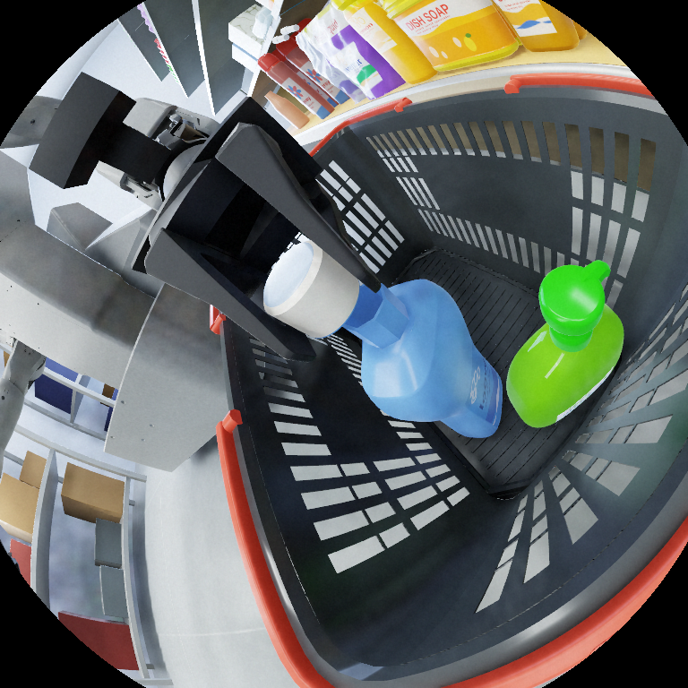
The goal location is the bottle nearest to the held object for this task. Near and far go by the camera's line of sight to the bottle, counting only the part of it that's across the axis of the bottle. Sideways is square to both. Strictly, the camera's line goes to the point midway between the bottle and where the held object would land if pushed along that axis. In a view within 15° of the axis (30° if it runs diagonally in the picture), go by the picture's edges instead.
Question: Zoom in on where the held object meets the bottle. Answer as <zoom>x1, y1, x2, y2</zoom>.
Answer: <zoom>240, 220, 410, 390</zoom>
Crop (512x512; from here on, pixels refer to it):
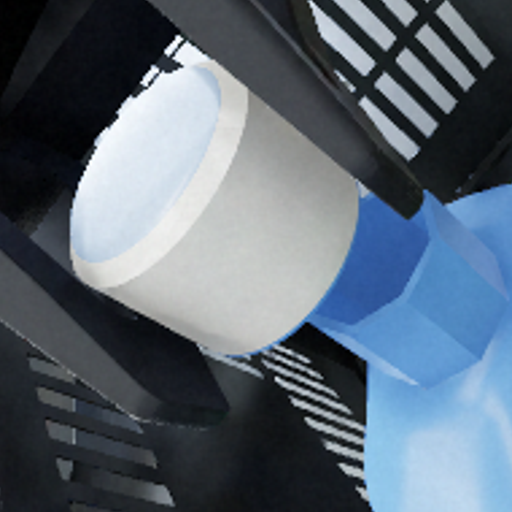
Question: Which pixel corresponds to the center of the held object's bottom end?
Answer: (269, 247)
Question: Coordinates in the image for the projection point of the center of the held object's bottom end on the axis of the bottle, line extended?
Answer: (298, 202)
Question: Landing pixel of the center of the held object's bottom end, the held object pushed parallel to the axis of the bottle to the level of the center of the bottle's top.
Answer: (339, 298)
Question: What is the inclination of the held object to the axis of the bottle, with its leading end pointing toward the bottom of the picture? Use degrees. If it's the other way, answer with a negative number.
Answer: -0.7
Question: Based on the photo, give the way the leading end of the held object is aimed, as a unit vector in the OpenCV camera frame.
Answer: [0.64, 0.36, 0.68]
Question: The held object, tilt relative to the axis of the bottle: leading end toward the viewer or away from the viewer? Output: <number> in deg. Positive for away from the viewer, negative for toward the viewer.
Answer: 4.0
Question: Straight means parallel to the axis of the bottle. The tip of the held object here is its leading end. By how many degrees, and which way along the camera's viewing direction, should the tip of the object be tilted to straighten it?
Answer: 4.0° toward the camera
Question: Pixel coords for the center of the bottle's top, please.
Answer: (366, 256)
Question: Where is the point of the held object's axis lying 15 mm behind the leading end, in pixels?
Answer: (182, 188)
